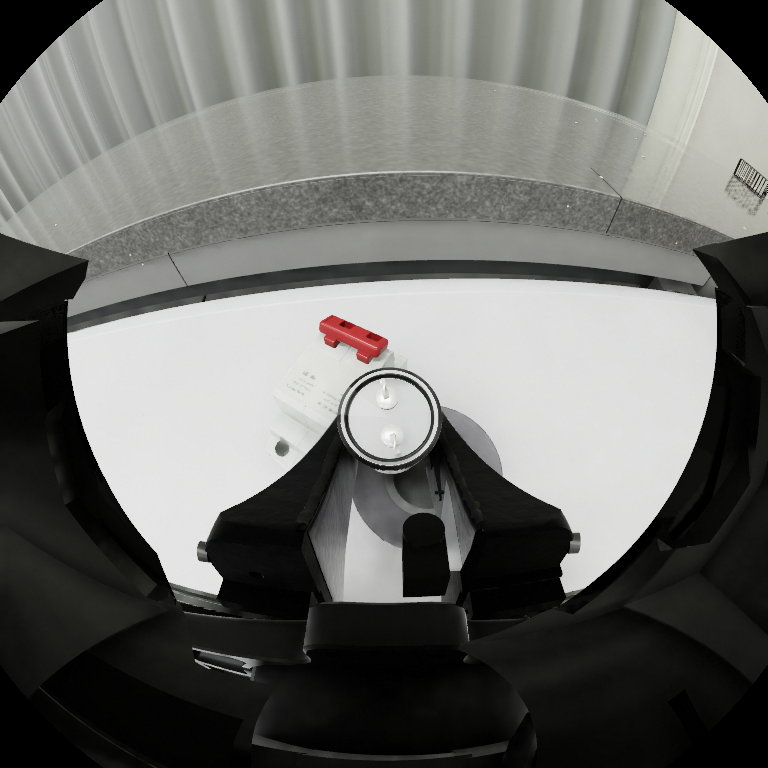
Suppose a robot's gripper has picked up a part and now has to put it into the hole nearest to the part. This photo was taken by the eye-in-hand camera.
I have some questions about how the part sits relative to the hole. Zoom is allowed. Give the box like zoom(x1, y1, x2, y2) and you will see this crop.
zoom(220, 290, 520, 590)
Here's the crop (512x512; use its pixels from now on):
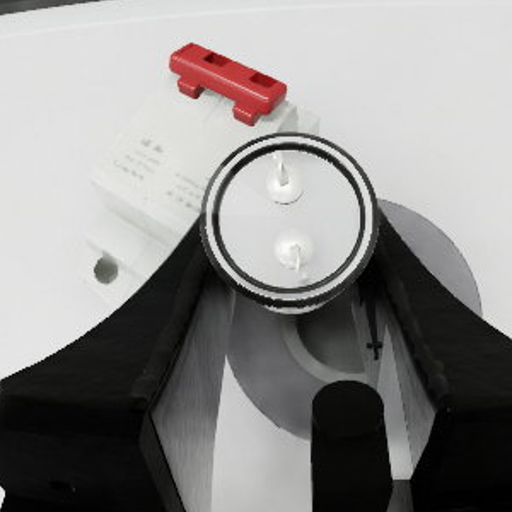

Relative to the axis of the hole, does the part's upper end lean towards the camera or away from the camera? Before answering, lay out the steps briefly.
If it were straight, the part would be seen about 20° from end-on
It's seen about 7° from end-on
Its upper end leans 20 - 7 = 13° towards the camera, so its lower end points away from the camera
So: towards

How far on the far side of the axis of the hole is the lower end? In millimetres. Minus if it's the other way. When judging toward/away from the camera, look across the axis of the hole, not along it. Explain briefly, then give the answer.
Lower end at (291, 253), hole at (354, 314)
Gap along the axis ≈ 18.7 mm
Pushed straight in, it lands at (292, 277)
Its miss has a component of 28.8 px away from the camera
Scale that way ≈ 3.72 px/mm
Offset = 28.8 / 3.72 = 7.7 mm
So: 7.7

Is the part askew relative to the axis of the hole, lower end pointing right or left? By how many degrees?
left, 2°

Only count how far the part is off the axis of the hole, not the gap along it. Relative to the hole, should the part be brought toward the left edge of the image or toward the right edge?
It should be brought toward the right edge.

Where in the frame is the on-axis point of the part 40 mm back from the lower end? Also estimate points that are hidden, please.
(289, 220)

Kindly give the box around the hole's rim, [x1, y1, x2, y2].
[295, 258, 413, 373]

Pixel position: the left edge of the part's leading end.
(232, 244)

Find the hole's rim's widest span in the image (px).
119 px

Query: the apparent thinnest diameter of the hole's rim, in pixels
114 px

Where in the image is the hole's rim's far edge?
(361, 259)

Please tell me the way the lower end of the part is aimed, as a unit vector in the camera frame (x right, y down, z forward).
[0.03, 0.29, 0.96]
